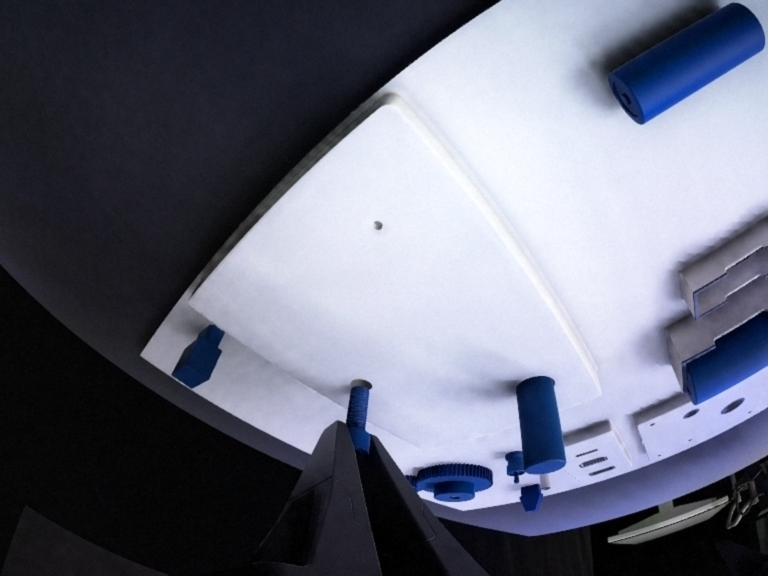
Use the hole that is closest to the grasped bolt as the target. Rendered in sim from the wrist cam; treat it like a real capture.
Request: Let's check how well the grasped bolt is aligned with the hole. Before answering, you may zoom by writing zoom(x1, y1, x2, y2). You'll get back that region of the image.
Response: zoom(320, 360, 420, 460)
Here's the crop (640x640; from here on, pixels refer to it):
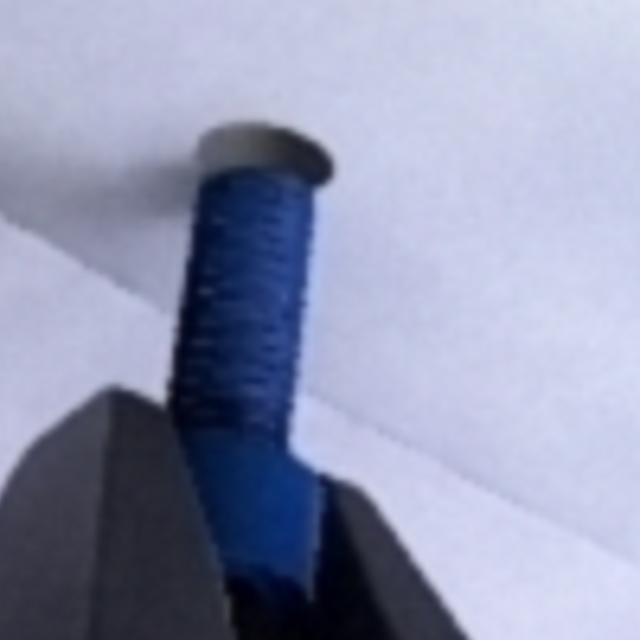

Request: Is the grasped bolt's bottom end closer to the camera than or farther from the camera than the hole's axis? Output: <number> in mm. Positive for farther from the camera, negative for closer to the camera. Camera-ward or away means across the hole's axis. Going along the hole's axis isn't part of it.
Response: +3.7

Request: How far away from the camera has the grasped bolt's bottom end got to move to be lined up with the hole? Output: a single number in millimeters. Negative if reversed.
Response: -3.7

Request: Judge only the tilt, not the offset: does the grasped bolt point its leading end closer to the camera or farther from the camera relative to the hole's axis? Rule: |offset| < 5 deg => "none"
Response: none

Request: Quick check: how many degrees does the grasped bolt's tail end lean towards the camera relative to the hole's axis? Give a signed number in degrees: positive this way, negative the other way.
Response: +1.2

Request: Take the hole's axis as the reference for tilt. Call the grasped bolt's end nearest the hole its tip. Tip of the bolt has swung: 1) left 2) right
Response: 1

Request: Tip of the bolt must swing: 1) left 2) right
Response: 2

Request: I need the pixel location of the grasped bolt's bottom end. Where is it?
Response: (256, 197)

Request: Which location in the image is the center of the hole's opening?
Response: (264, 161)

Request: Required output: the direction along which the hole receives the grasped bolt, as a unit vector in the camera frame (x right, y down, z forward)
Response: [0.11, -0.68, 0.73]

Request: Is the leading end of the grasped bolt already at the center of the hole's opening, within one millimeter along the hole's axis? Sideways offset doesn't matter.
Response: yes

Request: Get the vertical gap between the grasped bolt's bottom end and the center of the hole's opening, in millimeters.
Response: 0.7 mm

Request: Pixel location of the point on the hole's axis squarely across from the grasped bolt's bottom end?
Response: (262, 170)

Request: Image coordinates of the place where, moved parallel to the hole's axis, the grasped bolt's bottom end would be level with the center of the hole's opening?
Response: (258, 188)
